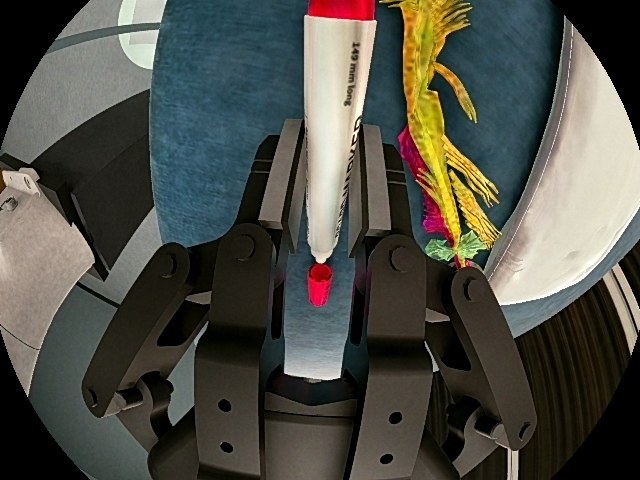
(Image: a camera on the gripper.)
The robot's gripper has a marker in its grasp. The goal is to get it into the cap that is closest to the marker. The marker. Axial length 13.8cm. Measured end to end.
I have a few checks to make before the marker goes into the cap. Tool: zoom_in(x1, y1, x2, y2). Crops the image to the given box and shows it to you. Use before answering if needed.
zoom_in(270, 210, 370, 310)
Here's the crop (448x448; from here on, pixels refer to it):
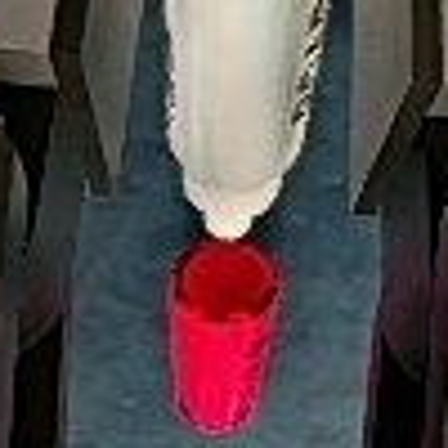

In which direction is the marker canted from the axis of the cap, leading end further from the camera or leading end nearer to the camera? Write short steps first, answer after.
If it were straight, the marker would be seen about 37° from end-on
It's seen about 23° from end-on
Its back end leans 37 - 23 = 14° nearer to the camera, so its leading end points further from the camera
Final answer: further

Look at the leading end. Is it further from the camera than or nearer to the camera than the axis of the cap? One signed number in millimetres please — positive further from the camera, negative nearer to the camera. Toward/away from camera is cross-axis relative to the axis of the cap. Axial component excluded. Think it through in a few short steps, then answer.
Leading end at (226, 238), cap at (223, 279)
Gap along the axis ≈ 14.3 mm
Pushed straight in, it lands at (222, 294)
Its miss has a component of 14.9 px nearer to the camera
Scale that way ≈ 5.31 px/mm
Offset = 14.9 / 5.31 = 2.8 mm
Final answer: -2.8

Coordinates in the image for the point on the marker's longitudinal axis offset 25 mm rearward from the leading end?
(233, 157)

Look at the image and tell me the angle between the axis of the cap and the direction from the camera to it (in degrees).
35
